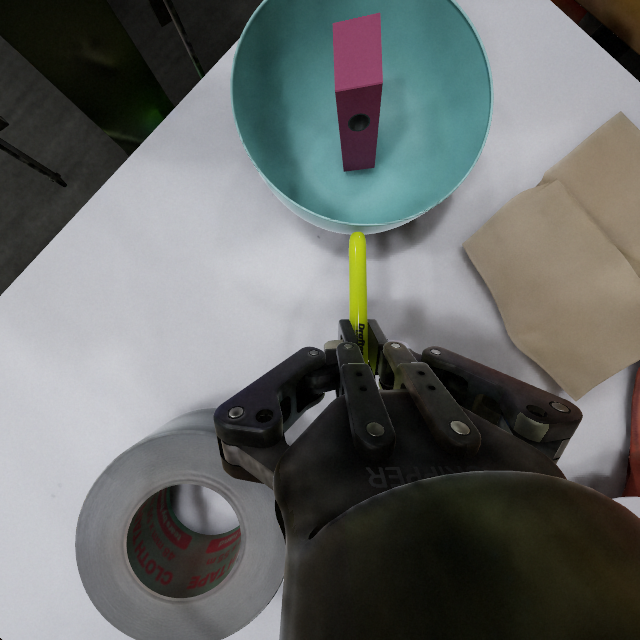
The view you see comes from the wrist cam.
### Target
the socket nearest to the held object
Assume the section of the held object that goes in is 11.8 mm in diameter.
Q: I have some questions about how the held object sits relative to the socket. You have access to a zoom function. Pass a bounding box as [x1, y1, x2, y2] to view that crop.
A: [230, 110, 510, 390]
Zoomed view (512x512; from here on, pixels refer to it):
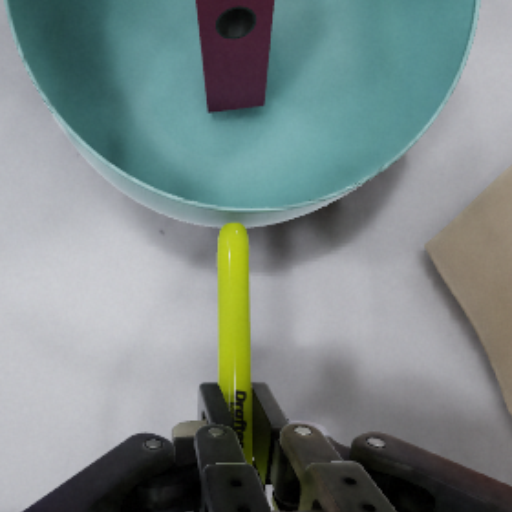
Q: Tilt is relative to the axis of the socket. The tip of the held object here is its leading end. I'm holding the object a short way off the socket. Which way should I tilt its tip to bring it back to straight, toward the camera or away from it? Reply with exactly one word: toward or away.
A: toward
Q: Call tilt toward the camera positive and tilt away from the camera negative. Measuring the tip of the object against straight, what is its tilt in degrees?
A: -2.2°
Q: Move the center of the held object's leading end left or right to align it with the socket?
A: Right
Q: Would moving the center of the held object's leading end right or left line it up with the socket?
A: Right
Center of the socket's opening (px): x=235, y=23
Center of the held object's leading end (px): x=232, y=225
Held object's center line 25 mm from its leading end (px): x=233, y=292
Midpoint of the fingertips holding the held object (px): x=230, y=405
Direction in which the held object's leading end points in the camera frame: [-0.01, -1.00, 0.05]
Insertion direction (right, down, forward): [-0.03, -1.00, 0.01]
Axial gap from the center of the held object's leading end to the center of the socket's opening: 75.8 mm
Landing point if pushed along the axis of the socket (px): x=225, y=24
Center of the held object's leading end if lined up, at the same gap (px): x=242, y=225
